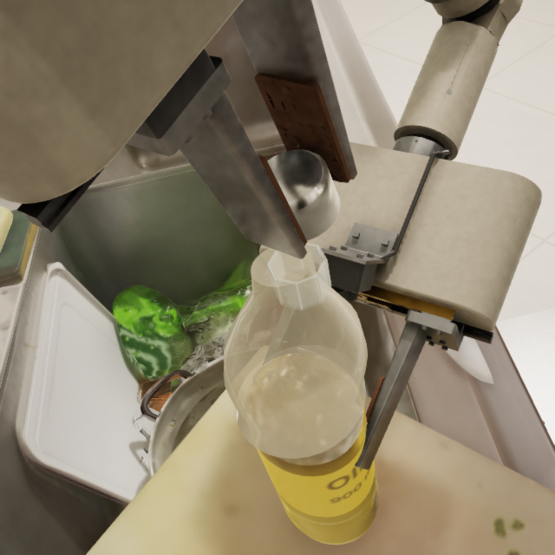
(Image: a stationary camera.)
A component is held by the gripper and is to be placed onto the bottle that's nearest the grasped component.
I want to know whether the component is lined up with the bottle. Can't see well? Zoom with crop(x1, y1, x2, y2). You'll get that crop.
crop(230, 140, 410, 320)
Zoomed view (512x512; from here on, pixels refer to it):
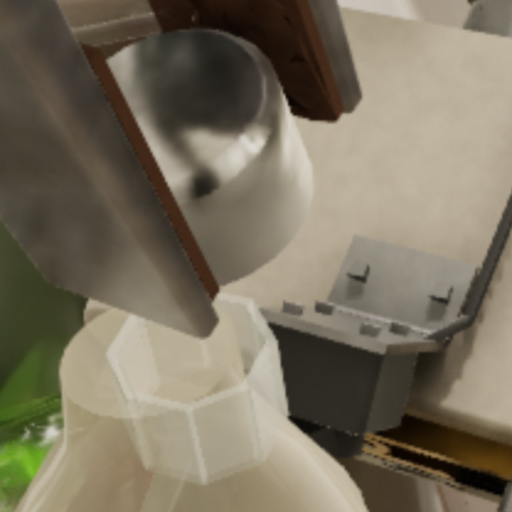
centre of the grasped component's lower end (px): x=207, y=200
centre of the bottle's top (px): x=191, y=346
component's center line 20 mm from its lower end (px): x=162, y=107
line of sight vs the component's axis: 41°
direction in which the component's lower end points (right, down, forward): [0.32, 0.51, 0.80]

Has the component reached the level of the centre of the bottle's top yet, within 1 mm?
no
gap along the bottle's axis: 20 mm
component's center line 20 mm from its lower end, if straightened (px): x=185, y=83
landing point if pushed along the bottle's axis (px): x=226, y=304

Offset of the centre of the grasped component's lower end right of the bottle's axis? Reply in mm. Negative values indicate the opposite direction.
6

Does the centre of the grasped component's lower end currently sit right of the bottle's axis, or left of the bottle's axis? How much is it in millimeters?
right, 6 mm

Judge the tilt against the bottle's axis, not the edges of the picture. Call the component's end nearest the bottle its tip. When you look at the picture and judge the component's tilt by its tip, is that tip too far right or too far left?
The tip is too far right.

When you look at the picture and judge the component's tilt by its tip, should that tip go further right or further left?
The tip should go further left.

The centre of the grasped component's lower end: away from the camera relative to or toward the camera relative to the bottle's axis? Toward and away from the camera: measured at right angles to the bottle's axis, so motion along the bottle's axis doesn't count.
away

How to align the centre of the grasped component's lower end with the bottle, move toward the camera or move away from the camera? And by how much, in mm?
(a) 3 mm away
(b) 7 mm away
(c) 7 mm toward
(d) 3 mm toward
c

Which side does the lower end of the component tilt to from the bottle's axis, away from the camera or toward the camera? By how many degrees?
away, 9°

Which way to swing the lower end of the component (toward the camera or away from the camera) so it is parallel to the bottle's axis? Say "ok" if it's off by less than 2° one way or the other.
toward
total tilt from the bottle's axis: 14°
